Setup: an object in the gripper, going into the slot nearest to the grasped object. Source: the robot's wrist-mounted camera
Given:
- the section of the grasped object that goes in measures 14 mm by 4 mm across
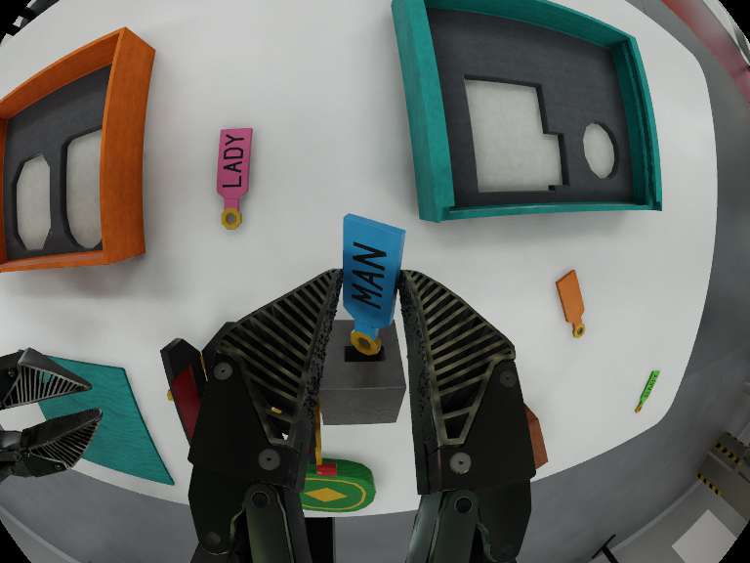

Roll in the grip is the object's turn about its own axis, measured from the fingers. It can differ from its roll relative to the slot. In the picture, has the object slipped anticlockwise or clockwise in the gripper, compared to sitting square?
clockwise
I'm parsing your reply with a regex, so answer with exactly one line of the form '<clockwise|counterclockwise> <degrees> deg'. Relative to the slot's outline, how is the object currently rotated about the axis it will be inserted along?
clockwise 33 deg
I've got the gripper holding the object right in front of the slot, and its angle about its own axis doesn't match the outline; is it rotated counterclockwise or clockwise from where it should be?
It's rotated 33° clockwise from where it should be.
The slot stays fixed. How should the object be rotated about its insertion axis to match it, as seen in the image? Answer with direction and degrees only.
counterclockwise 33 degrees
